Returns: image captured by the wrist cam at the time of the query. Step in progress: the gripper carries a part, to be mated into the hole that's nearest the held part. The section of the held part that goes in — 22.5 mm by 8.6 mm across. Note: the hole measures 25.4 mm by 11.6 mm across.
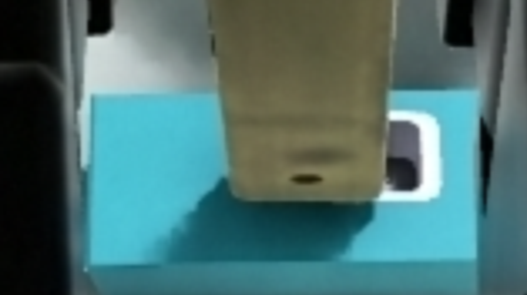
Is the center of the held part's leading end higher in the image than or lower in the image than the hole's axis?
lower

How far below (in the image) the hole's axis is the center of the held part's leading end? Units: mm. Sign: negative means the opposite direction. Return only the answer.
4

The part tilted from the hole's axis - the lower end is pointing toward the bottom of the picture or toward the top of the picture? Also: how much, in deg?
1° down

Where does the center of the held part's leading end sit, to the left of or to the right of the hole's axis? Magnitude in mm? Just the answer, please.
4 mm left
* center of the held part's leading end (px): (307, 177)
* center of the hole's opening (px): (337, 155)
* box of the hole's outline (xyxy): [253, 118, 422, 193]
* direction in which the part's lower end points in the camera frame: [0.00, 0.38, 0.93]
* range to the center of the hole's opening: 32.5 cm

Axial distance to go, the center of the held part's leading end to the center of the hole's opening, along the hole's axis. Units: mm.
Unclear when looking along the axis: about 0 to 27 mm. A look from the side would settle it.
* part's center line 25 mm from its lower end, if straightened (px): (304, 132)
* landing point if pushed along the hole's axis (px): (307, 181)
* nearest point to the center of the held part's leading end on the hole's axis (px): (337, 150)
